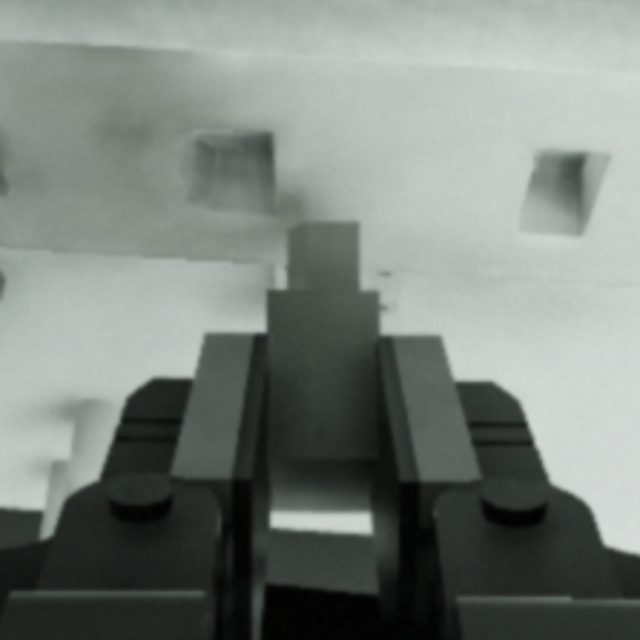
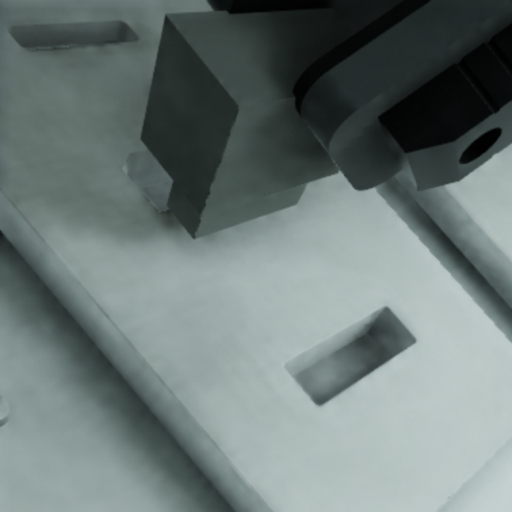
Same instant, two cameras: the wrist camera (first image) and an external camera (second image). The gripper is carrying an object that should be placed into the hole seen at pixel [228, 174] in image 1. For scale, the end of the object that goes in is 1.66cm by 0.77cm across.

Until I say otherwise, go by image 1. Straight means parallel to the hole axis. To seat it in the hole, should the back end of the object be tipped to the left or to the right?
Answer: left
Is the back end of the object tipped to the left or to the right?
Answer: right
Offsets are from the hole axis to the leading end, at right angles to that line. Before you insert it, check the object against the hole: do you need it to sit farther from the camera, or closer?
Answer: Closer
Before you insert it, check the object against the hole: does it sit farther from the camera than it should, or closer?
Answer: Farther
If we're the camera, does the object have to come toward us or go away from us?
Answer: toward us
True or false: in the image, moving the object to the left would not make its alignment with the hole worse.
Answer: True
